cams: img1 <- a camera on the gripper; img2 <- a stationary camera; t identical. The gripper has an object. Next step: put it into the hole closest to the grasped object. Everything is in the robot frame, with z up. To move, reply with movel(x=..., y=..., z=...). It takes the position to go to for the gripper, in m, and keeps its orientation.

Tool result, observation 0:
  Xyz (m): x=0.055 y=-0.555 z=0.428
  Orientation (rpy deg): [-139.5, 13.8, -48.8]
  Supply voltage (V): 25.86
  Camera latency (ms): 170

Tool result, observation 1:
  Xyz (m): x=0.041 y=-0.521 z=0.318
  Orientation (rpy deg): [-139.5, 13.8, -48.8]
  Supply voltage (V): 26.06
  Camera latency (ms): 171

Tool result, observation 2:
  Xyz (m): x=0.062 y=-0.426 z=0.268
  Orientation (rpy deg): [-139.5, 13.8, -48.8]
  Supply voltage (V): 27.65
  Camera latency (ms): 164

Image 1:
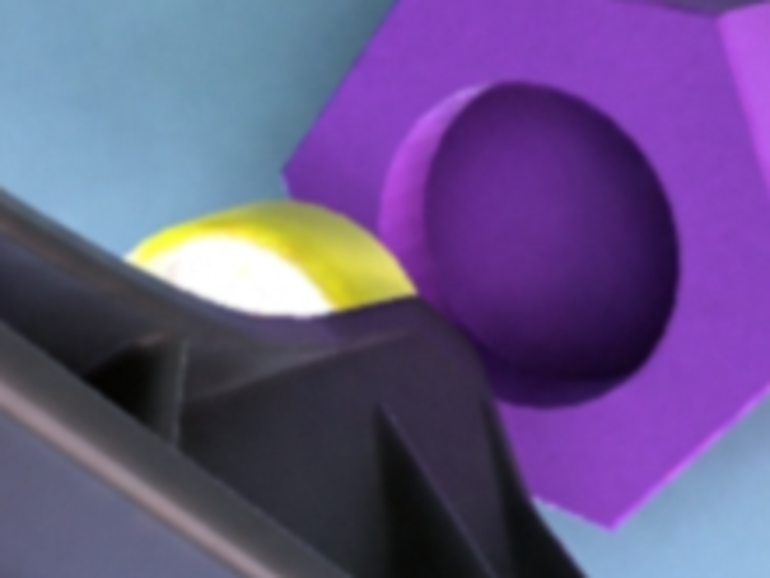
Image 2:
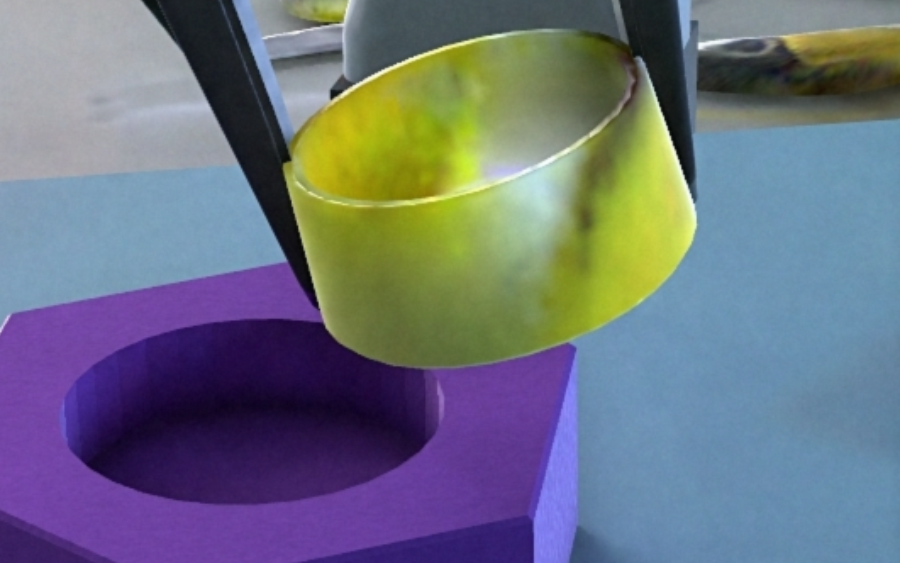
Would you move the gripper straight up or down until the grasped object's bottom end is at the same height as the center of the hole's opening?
movel(x=0.062, y=-0.426, z=0.253)
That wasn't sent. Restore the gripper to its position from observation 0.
movel(x=0.055, y=-0.555, z=0.428)
